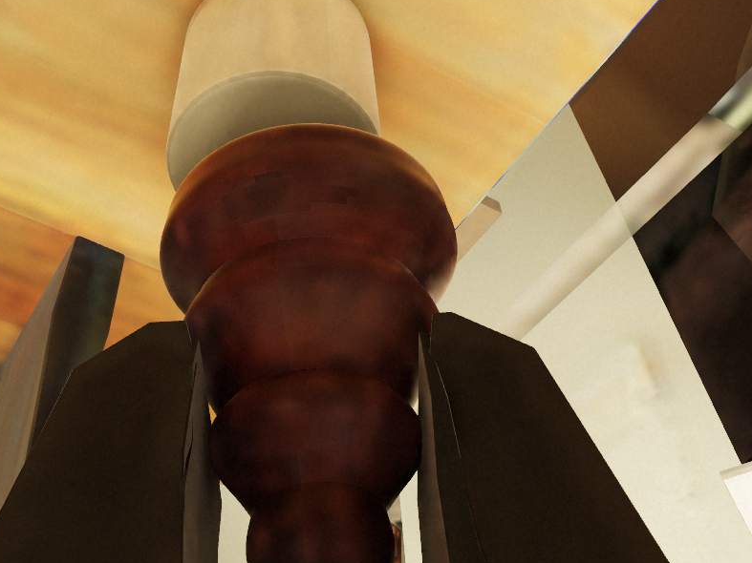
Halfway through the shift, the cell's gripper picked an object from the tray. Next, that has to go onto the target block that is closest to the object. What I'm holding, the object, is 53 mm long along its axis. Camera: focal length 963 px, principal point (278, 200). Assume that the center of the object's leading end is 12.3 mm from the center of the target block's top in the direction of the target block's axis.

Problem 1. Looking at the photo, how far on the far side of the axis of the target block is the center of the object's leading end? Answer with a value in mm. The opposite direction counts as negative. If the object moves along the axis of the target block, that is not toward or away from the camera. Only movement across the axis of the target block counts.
-3
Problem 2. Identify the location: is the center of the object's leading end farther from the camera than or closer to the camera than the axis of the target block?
closer
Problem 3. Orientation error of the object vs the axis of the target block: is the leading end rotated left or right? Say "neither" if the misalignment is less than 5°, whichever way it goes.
neither
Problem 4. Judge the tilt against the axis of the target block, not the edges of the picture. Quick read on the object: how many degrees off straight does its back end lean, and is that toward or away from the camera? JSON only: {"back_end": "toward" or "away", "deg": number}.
{"back_end": "away", "deg": 7}
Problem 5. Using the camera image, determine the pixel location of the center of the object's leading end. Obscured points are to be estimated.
(306, 210)
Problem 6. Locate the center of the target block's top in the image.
(274, 166)
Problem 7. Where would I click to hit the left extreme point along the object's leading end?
(179, 211)
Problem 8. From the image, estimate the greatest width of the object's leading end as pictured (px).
254
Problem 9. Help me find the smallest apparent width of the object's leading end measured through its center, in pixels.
174
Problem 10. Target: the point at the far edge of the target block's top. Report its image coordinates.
(274, 248)
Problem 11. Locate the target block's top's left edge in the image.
(164, 165)
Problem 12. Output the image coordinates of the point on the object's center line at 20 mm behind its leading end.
(311, 349)
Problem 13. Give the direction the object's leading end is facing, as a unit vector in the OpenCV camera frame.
[-0.01, -0.72, 0.70]
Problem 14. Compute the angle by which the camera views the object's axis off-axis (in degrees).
46
